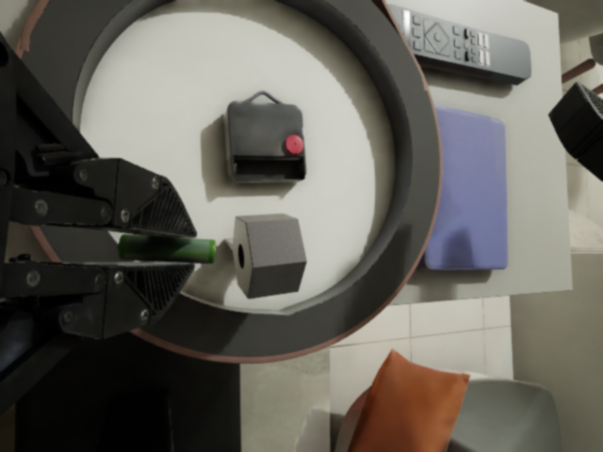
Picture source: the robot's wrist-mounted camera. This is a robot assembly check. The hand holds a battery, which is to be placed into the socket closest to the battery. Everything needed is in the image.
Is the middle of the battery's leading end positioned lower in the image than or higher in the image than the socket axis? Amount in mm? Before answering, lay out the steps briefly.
Leading end at [215, 251], socket at [241, 256]
Gap along the axis ≈ 14.7 mm
Pushed straight in, it lands at [240, 249]
Its miss has a component of 6.8 px up in the image
Scale that way ≈ 1.71 px/mm
Offset = 6.8 / 1.71 = 4.0 mm
=> Higher, 4.0 mm
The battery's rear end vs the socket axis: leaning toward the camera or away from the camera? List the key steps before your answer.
If it were straight, the battery would be seen about 81° from end-on
It's seen about 88° from end-on
Its rear end leans 88 - 81 = 7° away from the camera, so its leading end points toward the camera
=> Away
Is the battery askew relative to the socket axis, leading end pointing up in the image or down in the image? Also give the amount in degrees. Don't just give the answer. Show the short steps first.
Leading end at [215, 251]
50 mm back along its center line: [119, 246]
If it were straight, that would be at [117, 261]
The difference has a component of 14.6 px up in the image
At about 1.9 px/mm, that's 14.6 / 1.9 = 7.7 mm
Its rear end leans asin(7.7 / 50) = 9° that way, so its leading end points down in the image
=> Down, 9°
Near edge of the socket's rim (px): [243, 256]
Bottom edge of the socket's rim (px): [242, 268]
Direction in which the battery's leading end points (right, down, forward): [0.96, 0.07, 0.26]
